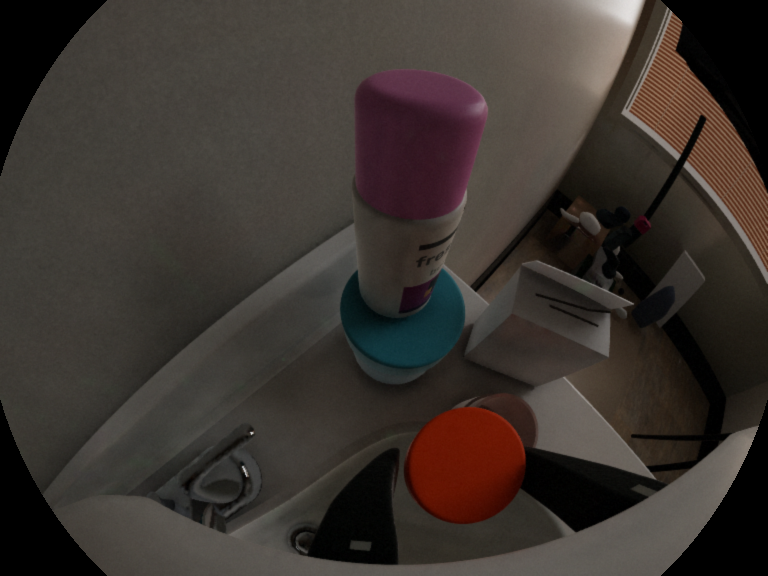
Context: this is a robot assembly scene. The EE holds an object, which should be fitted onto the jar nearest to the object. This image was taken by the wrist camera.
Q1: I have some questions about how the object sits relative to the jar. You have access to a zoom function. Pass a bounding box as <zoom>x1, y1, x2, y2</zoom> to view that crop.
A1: <zoom>240, 256, 560, 576</zoom>
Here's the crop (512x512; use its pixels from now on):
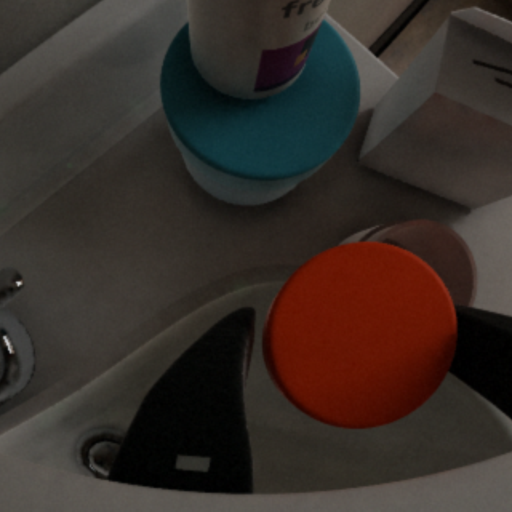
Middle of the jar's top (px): [420, 285]
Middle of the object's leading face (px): [352, 337]
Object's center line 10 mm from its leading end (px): [361, 335]
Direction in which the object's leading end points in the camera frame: [0.00, 0.64, 0.77]
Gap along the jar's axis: 19 mm
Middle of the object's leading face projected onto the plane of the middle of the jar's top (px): [336, 330]
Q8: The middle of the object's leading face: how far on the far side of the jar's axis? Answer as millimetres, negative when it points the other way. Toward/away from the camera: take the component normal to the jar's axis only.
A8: -28
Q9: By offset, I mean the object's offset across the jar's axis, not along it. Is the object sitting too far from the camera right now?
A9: No
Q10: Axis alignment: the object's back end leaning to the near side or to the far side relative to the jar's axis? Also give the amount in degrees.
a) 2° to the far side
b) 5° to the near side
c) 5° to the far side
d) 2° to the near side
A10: b
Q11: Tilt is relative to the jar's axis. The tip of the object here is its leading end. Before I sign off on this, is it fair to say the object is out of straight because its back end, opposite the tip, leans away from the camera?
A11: No
